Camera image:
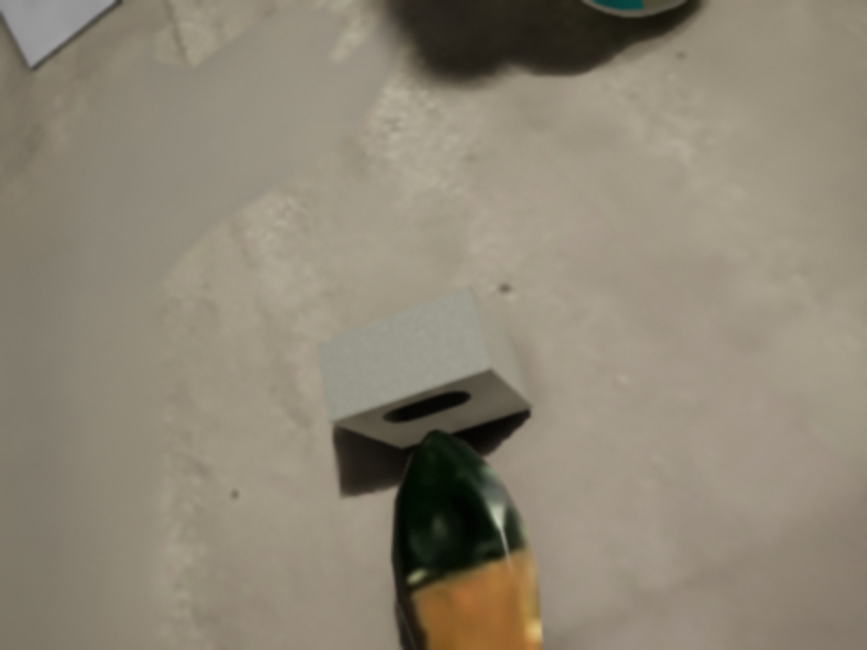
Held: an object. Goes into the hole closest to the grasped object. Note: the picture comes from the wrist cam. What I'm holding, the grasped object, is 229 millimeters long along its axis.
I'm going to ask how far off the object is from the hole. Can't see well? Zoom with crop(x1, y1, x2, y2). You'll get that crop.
crop(230, 250, 630, 650)
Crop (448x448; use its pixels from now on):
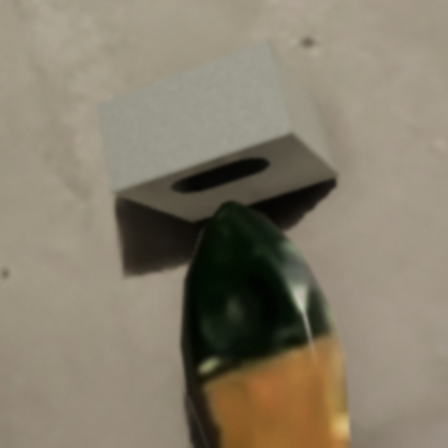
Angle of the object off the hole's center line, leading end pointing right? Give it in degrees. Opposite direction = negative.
0
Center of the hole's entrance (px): (220, 176)
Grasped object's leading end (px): (229, 203)
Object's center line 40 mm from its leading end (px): (264, 373)
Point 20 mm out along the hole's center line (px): (237, 255)
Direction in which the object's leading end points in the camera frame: [-0.20, -0.89, 0.42]
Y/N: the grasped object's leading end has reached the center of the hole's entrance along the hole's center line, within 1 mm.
No
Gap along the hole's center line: 7 mm
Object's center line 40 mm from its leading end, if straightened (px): (266, 373)
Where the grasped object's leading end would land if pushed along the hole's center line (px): (223, 178)
